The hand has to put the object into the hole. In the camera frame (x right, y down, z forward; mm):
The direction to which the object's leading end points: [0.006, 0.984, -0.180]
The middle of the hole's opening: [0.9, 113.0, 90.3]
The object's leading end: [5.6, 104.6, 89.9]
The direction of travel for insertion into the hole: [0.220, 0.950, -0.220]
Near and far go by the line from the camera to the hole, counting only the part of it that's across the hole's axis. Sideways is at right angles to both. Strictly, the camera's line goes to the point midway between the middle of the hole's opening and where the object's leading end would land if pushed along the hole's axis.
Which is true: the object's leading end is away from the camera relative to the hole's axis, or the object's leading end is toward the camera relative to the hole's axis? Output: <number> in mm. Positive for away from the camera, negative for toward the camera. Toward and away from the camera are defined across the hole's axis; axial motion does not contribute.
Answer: -3.1

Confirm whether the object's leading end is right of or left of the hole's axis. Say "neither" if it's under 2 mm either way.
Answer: Right

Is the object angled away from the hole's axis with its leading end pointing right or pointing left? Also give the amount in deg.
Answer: Left, 12°

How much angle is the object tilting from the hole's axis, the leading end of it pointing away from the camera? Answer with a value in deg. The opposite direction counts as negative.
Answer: 4
